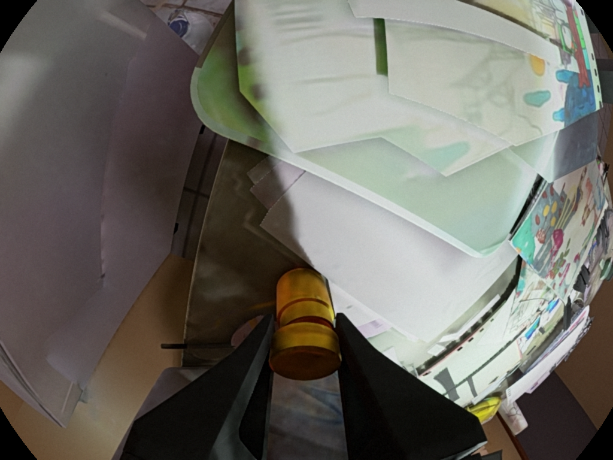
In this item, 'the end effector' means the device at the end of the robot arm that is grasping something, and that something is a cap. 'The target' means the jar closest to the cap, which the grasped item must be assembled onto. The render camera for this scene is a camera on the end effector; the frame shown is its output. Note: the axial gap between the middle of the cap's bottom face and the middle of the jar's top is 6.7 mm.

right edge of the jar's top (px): [335, 330]
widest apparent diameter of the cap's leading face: 67 px
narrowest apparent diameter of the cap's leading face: 38 px
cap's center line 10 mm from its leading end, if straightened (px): [307, 362]
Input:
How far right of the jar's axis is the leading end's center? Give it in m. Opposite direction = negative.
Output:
-0.0018
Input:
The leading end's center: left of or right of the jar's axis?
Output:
left
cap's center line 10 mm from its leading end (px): [305, 363]
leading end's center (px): [304, 343]
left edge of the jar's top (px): [280, 338]
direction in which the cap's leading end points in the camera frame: [-0.01, -0.46, 0.89]
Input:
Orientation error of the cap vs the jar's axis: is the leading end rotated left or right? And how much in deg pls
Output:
right, 5°
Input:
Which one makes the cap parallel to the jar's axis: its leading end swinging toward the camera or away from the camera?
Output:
away
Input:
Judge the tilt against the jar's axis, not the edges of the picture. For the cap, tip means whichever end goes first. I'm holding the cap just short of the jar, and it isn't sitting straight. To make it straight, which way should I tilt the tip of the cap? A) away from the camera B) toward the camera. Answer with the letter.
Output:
A
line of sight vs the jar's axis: 48°
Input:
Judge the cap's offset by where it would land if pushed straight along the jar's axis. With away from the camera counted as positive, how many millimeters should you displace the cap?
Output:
2.1 mm
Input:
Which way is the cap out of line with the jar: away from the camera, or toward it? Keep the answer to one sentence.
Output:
It is out of line toward the camera.
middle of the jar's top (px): [307, 335]
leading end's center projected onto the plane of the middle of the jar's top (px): [303, 332]
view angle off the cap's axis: 54°
